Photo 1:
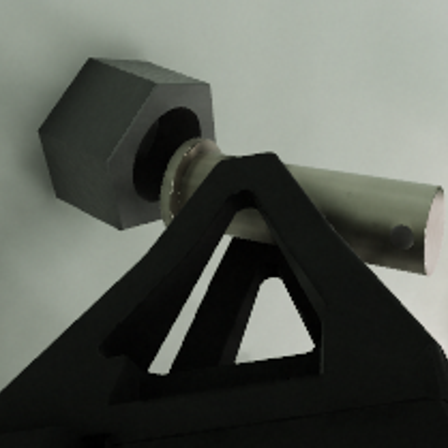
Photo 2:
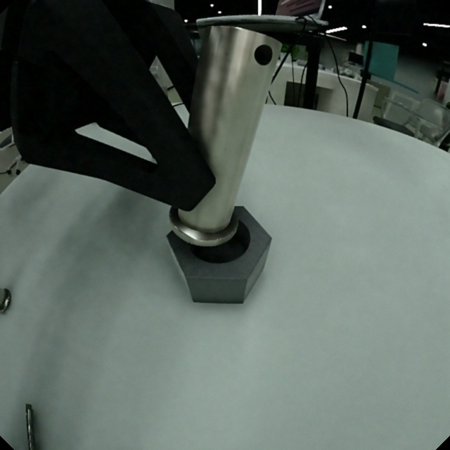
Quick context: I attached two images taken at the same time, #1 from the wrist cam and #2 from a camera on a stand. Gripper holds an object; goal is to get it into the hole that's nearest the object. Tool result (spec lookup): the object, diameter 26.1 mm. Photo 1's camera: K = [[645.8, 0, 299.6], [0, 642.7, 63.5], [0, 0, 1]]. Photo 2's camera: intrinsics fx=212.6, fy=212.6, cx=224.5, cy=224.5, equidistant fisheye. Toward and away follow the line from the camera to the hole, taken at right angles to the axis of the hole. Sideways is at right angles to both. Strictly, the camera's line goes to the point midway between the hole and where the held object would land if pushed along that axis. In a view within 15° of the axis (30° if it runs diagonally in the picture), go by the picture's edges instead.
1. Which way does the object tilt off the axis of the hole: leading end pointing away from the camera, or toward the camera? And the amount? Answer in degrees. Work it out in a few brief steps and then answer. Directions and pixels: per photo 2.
If it were straight, the object would be seen about 45° from end-on
It's seen about 48° from end-on
Its tail end leans 48 - 45 = 3° away from the camera, so its leading end points toward the camera
=> 3° toward

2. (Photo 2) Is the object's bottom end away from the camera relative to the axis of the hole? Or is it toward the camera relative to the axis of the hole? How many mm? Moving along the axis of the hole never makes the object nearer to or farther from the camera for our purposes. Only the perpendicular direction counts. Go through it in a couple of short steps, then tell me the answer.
Photo 2: leading end at (203, 220), hole at (218, 236)
Photo 1: leading end at (190, 187), hole at (168, 154)
Let g be the gap along the axis, d the offset away from photo 2's camera, and s the offset to the right in photo 2
s ≈ -5.6 mm
In photo 2 it looks 6.1 mm out along the axis: 0.65 g + 0.76 d + 0.04 s = 6.1
In photo 1 it looks 8.5 mm out along the axis: 0.82 g - 0.56 d + 0.04 s = 8.5
Solving: g = 10.3 mm, d = -0.5 mm
=> 0.5 mm toward

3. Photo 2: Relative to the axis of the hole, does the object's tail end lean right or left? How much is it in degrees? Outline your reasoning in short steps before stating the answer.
Leading end at (203, 220)
50 mm back along its center line: (232, 82)
If it were straight, that would be at (192, 80)
The difference has a component of 40.8 px right
At about 3.93 px/mm, that's 40.8 / 3.93 = 10.4 mm
Its tail end leans asin(10.4 / 50) = 12° that way, so its leading end points left
=> 12° right
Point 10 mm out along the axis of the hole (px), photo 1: (198, 167)
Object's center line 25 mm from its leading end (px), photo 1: (276, 202)
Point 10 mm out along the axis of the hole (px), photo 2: (217, 219)
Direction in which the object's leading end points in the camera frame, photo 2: [-0.20, 0.71, 0.67]
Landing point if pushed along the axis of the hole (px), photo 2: (205, 238)
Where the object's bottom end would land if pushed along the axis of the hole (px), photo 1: (159, 174)
